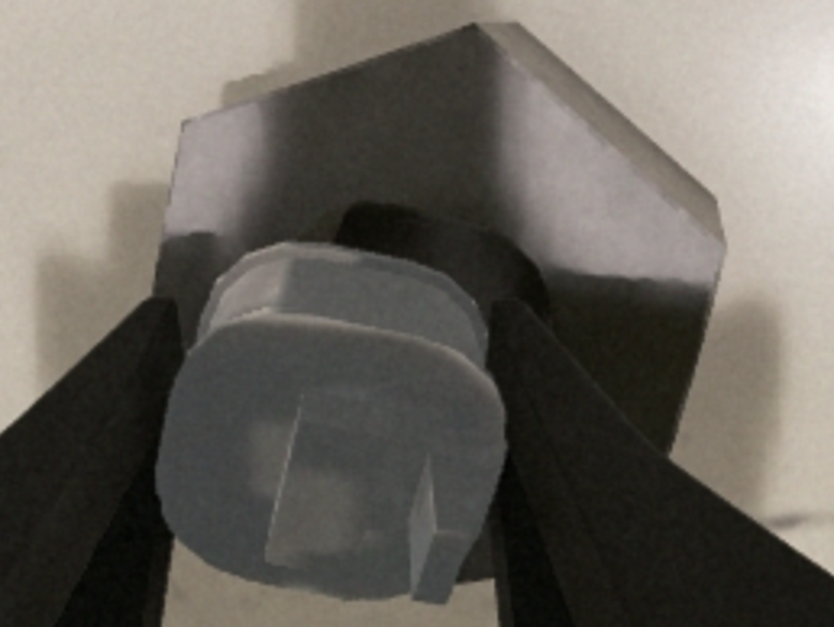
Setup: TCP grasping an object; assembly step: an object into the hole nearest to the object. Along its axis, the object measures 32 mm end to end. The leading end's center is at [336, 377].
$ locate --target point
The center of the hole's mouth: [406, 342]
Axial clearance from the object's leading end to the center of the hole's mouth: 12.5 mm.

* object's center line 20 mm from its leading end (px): [328, 472]
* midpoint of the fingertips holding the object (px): [334, 344]
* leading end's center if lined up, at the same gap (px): [377, 374]
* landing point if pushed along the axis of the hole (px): [368, 345]
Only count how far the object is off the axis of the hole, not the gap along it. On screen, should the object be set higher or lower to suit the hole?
higher
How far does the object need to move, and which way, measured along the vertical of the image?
0.8 mm toward the top
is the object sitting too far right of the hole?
no
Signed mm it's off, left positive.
4.6 mm
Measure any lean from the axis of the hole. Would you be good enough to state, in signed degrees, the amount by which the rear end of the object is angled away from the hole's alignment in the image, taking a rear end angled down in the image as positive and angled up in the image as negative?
+7.7°
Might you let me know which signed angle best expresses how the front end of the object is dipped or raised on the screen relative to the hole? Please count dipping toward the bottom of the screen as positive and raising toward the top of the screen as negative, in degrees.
-7.7°
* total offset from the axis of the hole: 0.0046 m
